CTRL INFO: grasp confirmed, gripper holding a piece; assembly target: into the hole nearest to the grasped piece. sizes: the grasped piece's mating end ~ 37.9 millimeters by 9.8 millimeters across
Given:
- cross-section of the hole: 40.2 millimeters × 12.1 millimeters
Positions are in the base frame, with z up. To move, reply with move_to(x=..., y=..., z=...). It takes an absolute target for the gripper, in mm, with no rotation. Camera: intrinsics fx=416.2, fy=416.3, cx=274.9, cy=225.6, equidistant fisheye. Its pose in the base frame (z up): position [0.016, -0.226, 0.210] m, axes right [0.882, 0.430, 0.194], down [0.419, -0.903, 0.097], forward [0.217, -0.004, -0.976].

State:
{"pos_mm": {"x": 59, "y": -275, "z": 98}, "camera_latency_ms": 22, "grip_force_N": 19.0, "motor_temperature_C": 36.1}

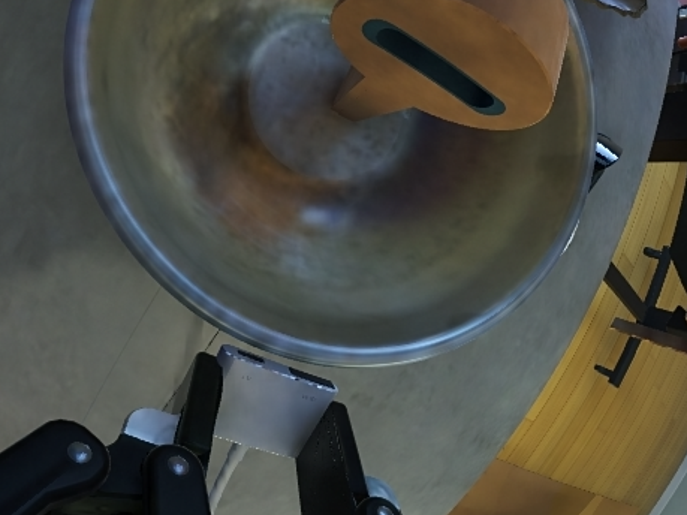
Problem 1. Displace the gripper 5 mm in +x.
move_to(x=64, y=-275, z=98)
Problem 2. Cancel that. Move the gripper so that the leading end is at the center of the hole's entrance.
move_to(x=60, y=-181, z=107)
